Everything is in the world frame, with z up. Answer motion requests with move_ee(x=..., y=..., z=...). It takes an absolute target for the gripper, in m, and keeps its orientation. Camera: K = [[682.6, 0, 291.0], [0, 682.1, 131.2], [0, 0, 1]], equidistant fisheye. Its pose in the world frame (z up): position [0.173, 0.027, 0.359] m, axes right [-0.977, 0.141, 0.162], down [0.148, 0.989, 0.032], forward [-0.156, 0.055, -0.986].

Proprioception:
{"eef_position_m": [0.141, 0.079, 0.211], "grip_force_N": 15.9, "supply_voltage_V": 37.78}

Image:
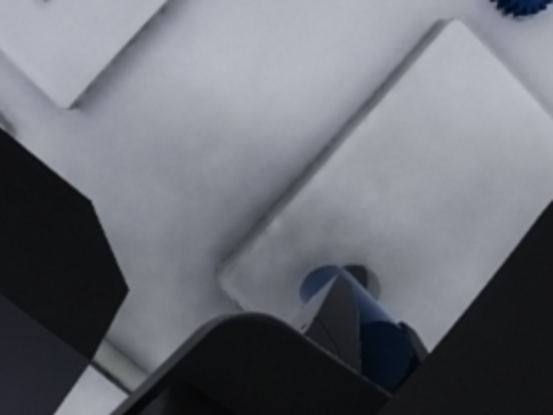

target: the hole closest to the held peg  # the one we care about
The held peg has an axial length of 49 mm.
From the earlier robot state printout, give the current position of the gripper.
[0.141, 0.079, 0.211]
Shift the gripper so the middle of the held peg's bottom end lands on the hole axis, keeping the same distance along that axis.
move_ee(x=0.132, y=0.084, z=0.211)
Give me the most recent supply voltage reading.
37.78 V
